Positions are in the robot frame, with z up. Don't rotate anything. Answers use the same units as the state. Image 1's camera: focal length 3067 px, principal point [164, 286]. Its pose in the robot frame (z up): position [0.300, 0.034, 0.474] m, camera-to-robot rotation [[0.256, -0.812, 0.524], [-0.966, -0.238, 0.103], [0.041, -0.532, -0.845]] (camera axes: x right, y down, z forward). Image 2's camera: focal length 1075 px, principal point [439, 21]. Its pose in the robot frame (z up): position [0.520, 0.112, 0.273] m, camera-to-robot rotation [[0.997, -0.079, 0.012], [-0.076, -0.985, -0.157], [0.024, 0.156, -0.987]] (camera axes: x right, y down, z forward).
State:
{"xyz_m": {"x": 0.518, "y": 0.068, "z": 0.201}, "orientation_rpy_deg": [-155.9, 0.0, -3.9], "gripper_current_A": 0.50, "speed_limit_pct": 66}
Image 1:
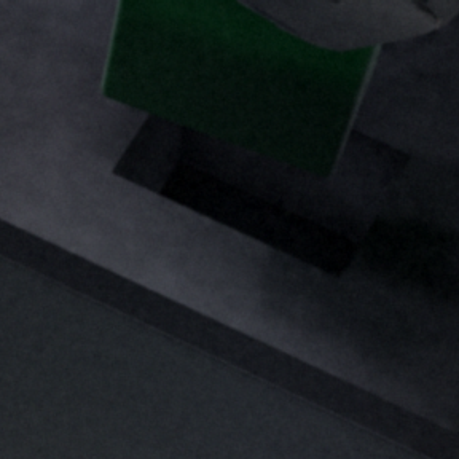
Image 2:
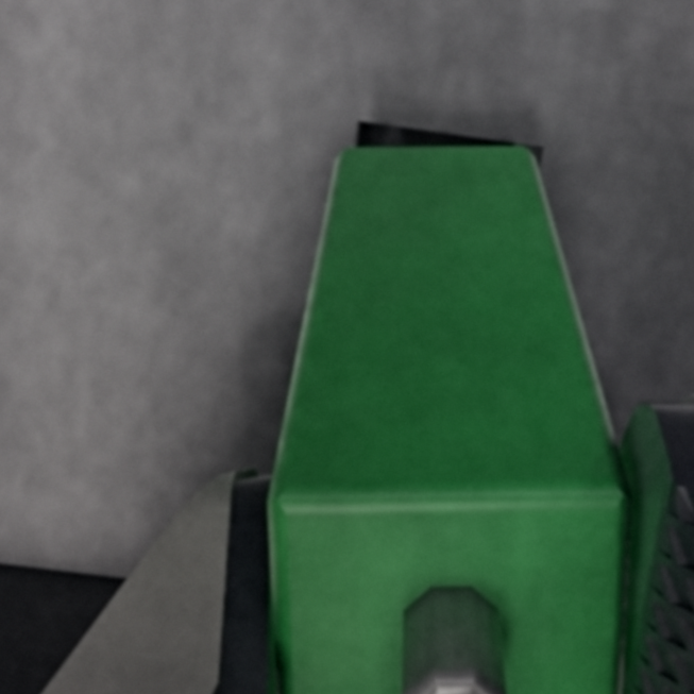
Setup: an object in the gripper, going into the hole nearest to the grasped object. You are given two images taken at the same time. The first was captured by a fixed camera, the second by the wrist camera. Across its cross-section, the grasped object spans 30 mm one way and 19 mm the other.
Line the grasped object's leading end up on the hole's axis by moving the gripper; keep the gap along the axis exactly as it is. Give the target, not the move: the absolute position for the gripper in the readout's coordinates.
{"x": 0.517, "y": 0.064, "z": 0.201}
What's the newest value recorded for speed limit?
66%
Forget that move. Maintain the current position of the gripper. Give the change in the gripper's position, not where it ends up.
{"x": 0.000, "y": 0.000, "z": 0.000}
